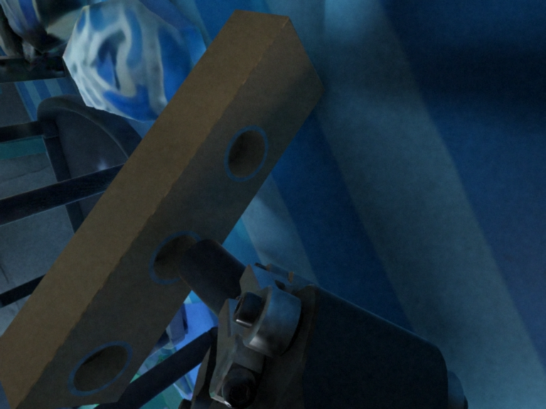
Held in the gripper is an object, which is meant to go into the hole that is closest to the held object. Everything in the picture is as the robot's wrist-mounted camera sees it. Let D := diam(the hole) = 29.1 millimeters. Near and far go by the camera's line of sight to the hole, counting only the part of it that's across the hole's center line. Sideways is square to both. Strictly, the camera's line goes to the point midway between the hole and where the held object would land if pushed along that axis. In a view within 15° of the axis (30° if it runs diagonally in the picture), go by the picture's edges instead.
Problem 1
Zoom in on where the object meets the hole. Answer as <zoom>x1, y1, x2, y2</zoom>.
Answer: <zoom>120, 170, 250, 300</zoom>
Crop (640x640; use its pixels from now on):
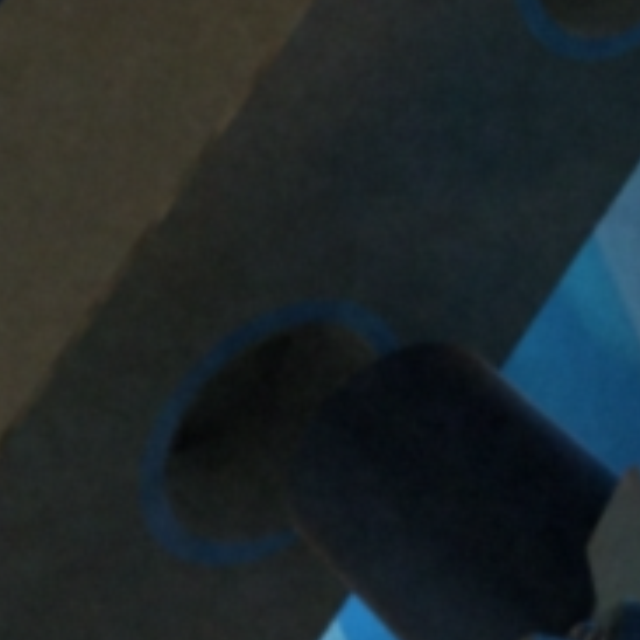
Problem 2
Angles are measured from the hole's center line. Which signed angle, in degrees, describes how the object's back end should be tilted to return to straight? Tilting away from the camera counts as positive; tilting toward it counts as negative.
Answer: +3°
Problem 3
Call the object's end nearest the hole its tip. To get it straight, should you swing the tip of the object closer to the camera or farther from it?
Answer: closer
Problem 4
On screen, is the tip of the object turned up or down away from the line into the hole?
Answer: up
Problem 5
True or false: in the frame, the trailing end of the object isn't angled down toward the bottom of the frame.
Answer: False
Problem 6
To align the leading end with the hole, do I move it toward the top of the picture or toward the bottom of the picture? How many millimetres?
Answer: Down, 7 mm
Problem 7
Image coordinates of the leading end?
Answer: [397, 451]
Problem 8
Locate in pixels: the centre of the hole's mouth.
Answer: [279, 434]
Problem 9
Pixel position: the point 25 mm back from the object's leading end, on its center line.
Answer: [531, 578]
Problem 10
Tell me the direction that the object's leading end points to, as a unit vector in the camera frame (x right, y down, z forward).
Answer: [-0.67, -0.41, 0.62]
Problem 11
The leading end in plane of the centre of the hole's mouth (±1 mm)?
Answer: No
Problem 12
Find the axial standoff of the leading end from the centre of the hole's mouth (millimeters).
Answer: 18 mm
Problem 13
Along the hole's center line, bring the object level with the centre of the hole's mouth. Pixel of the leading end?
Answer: [302, 371]
